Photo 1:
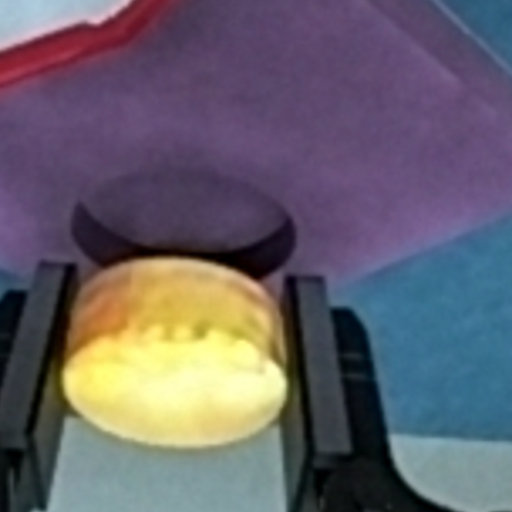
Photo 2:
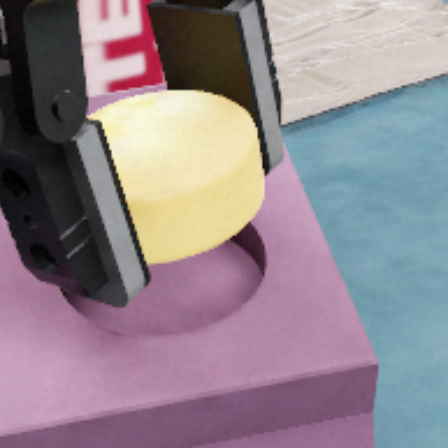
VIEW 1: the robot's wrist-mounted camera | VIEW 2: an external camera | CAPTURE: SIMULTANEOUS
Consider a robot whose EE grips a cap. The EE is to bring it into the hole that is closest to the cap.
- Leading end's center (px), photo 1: (175, 318)
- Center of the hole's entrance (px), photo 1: (182, 237)
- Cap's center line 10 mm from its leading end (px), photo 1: (172, 365)
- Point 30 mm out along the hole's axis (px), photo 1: (171, 385)
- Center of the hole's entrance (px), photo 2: (161, 260)
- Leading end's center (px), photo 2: (168, 210)
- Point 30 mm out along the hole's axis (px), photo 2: (153, 147)
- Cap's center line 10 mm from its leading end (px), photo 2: (159, 168)
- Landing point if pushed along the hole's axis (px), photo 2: (172, 267)
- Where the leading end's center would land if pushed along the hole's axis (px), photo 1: (180, 246)
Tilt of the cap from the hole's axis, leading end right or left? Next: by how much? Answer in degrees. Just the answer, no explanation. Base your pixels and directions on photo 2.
7° right
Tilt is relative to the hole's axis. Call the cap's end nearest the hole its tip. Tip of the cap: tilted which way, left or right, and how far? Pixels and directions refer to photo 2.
7° to the right
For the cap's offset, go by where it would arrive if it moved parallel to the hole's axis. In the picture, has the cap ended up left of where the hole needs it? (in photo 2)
No
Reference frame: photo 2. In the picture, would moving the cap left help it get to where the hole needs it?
Yes
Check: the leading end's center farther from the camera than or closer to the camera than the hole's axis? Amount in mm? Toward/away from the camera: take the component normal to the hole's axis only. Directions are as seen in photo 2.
2 mm closer
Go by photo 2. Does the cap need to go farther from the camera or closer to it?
Farther from the camera, by 2 mm.
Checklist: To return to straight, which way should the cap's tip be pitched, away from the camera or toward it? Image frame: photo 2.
The tip should be pitched 7° away from the camera.
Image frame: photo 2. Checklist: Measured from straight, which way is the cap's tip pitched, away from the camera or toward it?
The tip is pitched 7° toward the camera.
